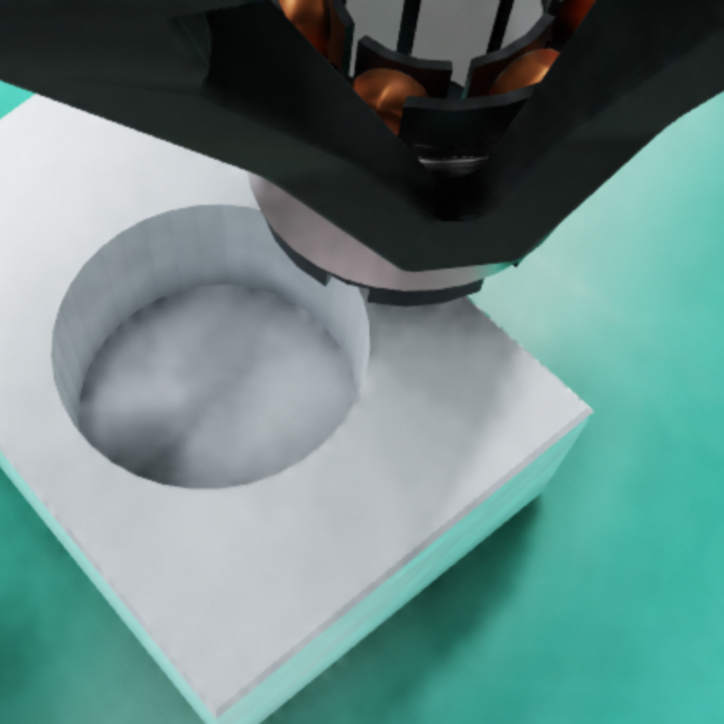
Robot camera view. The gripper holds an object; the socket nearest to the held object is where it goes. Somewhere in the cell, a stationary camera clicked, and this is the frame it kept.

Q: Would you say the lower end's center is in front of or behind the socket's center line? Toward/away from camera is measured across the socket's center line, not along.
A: Behind
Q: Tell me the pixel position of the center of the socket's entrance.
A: (207, 339)
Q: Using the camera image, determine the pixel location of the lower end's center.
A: (403, 178)
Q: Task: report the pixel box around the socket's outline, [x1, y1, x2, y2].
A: [51, 204, 369, 488]
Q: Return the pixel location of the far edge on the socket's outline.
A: (217, 204)
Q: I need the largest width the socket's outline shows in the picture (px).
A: 320 px
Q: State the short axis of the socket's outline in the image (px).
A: 282 px
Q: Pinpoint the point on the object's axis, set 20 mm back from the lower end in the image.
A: (423, 84)
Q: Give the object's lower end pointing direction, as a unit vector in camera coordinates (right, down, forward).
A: [0.13, 0.35, 0.93]
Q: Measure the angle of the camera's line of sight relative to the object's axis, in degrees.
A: 35°
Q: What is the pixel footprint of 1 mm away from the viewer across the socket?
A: 6.1
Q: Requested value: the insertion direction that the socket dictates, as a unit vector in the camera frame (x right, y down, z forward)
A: [0.15, 0.35, 0.92]
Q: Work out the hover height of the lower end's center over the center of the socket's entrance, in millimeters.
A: 9.3 mm
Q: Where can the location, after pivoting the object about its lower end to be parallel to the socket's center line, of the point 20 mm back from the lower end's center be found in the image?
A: (420, 84)
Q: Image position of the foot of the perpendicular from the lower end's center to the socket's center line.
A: (203, 309)
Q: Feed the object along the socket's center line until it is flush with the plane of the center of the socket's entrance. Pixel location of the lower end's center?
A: (397, 215)
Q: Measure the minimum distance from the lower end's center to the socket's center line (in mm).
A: 34.3 mm
